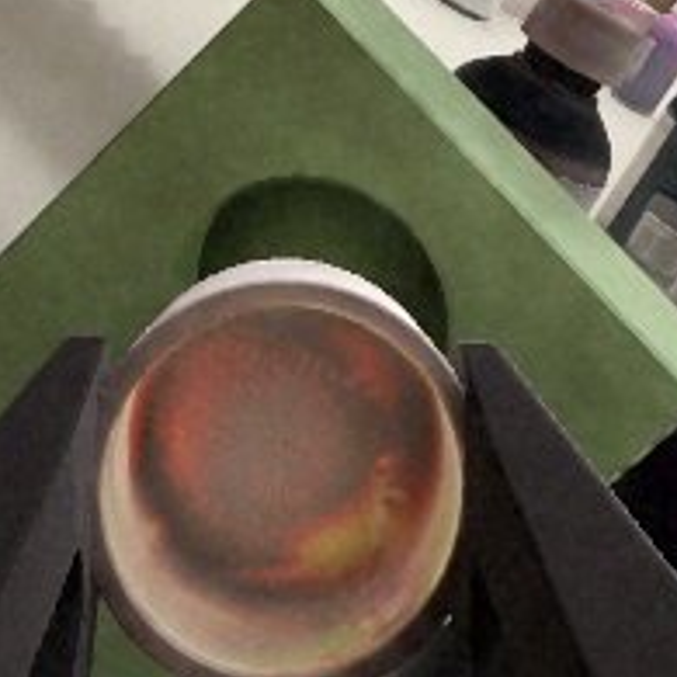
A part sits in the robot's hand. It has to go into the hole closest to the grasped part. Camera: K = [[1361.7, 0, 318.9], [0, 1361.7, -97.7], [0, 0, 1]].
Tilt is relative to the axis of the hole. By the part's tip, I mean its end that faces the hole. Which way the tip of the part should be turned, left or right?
It should be turned to the right.
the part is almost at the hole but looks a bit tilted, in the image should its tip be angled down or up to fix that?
its tip should be angled up.
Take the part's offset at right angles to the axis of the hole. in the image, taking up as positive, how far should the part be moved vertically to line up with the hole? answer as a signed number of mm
-2.3 mm
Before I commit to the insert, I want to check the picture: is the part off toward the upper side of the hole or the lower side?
It's off toward the upper side in the picture.
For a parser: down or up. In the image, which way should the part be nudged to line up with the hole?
down
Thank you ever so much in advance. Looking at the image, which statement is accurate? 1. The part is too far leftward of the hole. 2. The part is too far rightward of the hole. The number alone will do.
2
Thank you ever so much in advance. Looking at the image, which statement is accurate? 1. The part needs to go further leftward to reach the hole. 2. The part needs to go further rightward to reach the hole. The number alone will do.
1
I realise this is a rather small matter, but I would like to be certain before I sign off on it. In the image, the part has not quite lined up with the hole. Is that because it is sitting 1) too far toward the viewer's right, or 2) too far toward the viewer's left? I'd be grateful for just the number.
1
